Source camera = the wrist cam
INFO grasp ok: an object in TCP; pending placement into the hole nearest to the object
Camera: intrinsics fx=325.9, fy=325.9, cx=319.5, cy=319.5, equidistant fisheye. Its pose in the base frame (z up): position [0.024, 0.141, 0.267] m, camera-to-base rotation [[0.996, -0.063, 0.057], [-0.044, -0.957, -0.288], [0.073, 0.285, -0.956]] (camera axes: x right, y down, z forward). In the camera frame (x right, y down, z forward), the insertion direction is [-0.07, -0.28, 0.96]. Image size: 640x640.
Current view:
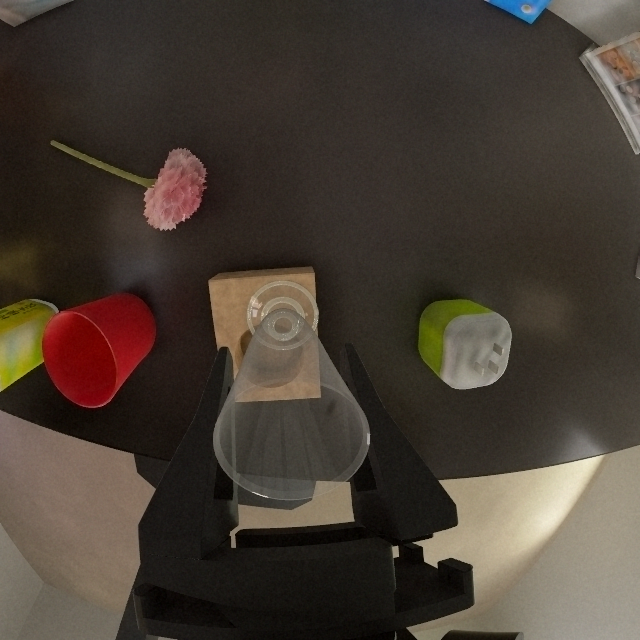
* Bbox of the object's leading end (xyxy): [246, 279, 318, 349]
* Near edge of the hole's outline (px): (274,324)

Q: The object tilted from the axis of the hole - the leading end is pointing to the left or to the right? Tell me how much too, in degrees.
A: Left, 3°
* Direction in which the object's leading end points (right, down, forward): [-0.13, -0.28, 0.95]

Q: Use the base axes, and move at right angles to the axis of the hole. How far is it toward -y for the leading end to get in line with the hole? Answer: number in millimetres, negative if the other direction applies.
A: 32.4
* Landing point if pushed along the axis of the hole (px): (282,315)

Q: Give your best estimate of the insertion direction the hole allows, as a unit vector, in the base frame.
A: [0.00, 0.00, -1.00]

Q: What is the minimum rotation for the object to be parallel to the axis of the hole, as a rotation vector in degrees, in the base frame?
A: [0, -3, 0]
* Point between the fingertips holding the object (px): (286,350)

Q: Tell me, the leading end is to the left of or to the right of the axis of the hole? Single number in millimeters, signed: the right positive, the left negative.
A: 4.8

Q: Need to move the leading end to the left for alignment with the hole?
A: Yes

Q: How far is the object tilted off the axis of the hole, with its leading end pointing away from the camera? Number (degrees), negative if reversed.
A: 1
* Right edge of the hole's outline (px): (303,362)
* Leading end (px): (282,315)
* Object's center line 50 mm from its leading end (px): (284,338)
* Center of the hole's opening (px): (269,357)

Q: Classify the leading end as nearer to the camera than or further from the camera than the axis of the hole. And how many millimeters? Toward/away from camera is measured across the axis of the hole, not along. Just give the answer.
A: Nearer, 34.6 mm

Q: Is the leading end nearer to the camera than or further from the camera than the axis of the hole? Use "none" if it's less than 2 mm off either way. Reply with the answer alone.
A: Nearer
